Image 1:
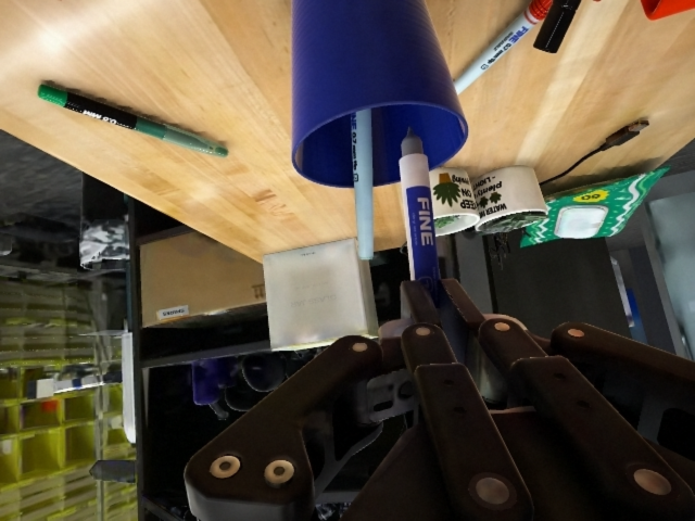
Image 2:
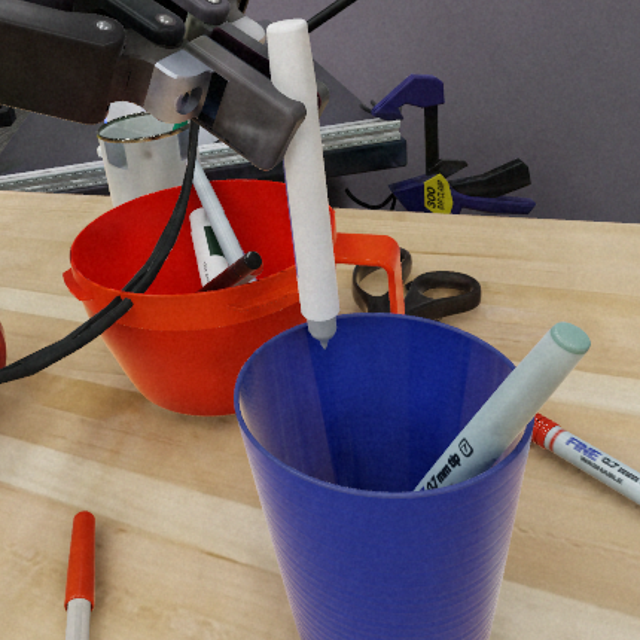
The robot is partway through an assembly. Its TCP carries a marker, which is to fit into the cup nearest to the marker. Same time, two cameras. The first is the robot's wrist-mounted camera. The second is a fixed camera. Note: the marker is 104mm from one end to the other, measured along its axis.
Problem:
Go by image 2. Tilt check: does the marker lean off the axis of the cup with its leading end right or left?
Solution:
right

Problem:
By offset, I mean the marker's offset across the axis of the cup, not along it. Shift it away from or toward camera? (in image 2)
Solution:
Toward

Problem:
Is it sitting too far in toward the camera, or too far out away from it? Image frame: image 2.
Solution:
Too far out away from it

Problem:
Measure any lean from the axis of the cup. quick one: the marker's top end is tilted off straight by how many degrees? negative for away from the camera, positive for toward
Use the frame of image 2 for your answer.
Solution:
+4°

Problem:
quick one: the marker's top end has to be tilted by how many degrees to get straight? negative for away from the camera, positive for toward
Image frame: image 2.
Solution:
-4°

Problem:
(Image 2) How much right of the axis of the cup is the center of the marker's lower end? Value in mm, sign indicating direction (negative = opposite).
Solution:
-13.7

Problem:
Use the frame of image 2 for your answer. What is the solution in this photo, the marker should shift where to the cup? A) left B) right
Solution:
B

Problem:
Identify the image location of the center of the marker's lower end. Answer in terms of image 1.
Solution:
(409, 126)

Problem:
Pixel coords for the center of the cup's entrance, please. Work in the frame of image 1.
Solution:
(379, 153)

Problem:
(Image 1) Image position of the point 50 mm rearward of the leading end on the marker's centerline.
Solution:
(421, 242)

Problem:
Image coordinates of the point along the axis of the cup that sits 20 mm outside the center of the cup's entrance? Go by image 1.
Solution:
(386, 193)

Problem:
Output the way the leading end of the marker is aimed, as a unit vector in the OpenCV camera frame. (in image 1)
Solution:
[-0.06, -0.98, 0.21]

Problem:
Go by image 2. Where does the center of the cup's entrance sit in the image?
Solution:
(374, 387)

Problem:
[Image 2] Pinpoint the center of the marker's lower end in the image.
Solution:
(324, 348)

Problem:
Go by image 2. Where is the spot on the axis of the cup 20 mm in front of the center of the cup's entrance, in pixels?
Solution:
(371, 328)

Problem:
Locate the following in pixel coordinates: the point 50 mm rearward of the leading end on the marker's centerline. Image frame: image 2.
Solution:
(308, 210)

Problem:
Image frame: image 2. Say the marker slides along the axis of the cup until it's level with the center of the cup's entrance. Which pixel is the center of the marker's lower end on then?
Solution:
(324, 348)

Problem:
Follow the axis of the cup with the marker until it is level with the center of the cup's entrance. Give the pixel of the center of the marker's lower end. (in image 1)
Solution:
(409, 126)

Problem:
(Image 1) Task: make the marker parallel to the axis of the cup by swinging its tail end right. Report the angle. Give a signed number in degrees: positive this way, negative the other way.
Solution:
4

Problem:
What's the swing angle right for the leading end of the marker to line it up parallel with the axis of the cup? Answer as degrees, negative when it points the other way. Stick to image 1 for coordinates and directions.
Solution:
-4
